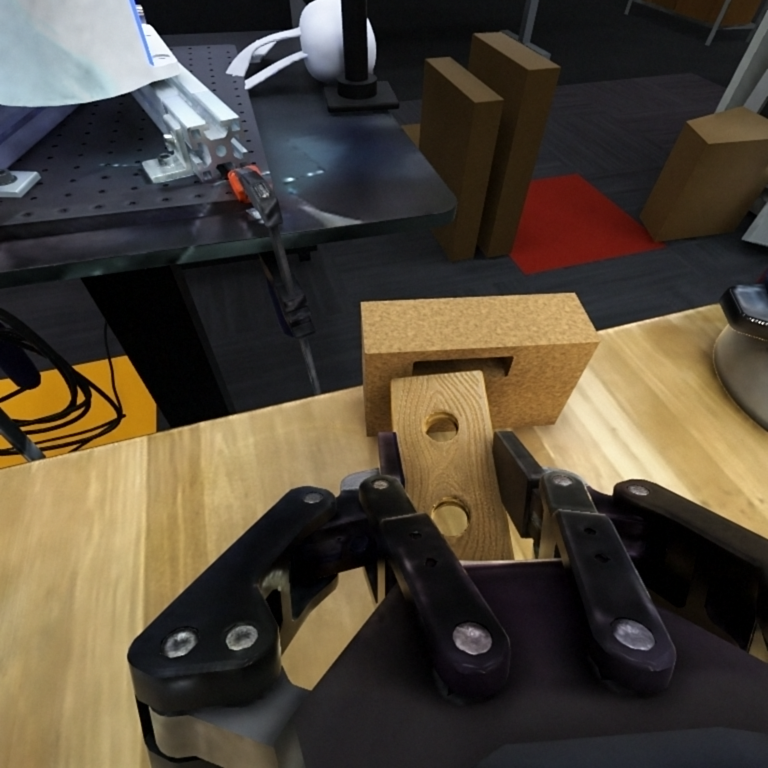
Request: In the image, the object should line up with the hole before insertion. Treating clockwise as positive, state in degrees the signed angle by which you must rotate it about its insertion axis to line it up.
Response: +9°

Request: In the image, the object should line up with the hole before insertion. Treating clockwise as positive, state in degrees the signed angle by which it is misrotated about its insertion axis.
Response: -9°

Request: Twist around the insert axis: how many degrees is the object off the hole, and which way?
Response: 9°, counterclockwise

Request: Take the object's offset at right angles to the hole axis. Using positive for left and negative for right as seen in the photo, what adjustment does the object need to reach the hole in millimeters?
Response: -12.1 mm

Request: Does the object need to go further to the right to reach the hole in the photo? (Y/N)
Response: Y

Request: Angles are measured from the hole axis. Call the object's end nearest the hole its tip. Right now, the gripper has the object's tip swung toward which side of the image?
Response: Right

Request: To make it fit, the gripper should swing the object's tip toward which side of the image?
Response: Left

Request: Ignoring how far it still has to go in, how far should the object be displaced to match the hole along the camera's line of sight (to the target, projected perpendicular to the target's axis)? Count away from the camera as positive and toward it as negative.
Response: +4.0 mm

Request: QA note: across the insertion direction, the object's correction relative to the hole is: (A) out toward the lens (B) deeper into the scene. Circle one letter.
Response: B

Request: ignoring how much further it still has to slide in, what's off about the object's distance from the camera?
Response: it's too close

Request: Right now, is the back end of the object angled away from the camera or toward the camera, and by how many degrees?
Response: Away from the camera, 4 degrees

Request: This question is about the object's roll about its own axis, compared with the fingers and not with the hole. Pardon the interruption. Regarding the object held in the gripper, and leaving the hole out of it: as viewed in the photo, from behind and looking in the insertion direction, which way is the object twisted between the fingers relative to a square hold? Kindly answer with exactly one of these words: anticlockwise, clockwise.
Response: anticlockwise
